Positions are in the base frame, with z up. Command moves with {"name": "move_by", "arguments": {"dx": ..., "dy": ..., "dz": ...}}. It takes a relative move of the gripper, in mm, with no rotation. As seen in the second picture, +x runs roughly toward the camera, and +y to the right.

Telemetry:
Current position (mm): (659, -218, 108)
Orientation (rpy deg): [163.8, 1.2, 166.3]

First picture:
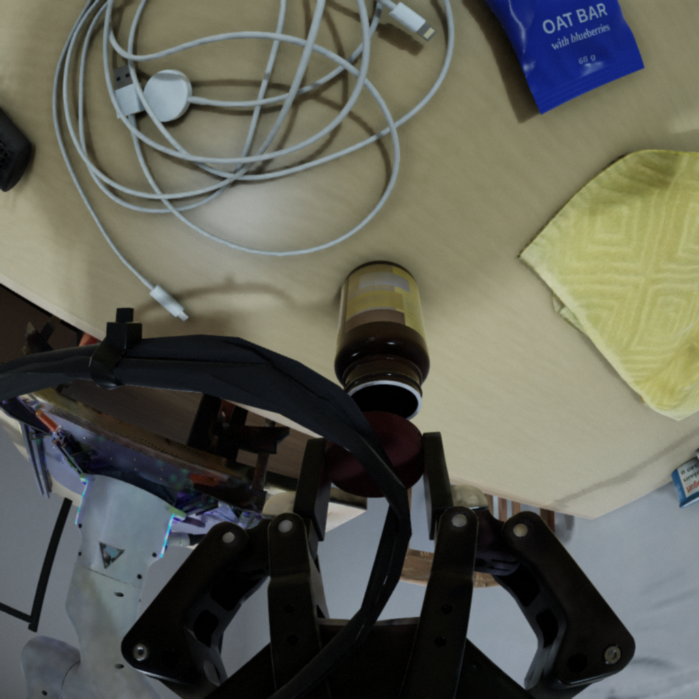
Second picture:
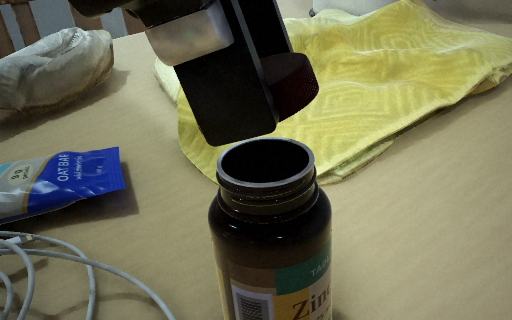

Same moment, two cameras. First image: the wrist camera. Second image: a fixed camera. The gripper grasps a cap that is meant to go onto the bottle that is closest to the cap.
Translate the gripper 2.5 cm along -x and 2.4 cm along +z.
{"name": "move_by", "arguments": {"dx": -25, "dy": 0, "dz": 24}}
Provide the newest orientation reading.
[163.8, 1.2, 166.3]
